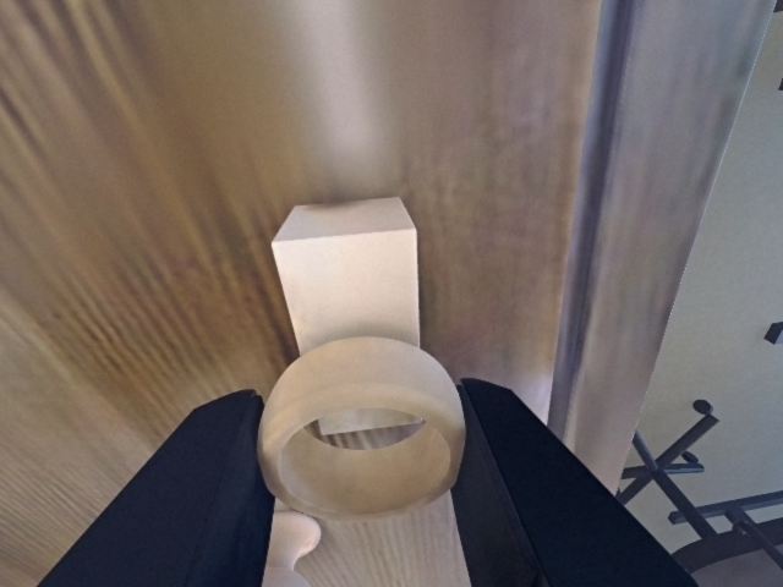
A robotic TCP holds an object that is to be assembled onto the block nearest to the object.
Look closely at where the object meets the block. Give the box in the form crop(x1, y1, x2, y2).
crop(130, 120, 580, 570)
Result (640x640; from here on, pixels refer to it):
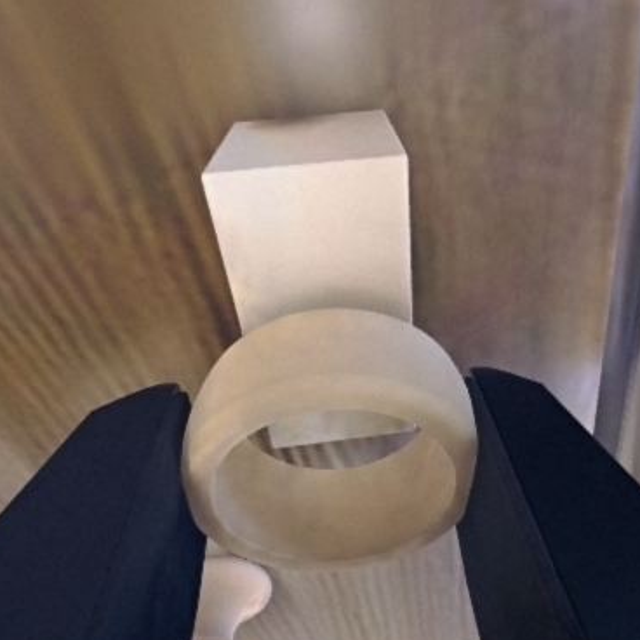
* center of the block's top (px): (329, 328)
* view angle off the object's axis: 48°
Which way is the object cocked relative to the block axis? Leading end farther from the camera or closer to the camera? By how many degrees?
0°
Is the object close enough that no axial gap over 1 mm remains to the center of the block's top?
no
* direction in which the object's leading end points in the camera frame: [-0.08, -0.49, 0.87]
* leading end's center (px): (335, 405)
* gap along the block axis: 10 mm
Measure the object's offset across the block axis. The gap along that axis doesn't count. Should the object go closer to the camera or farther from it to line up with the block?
Closer
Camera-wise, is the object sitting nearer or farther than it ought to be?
farther
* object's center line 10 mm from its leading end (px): (335, 459)
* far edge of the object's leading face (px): (337, 483)
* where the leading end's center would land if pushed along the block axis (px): (333, 362)
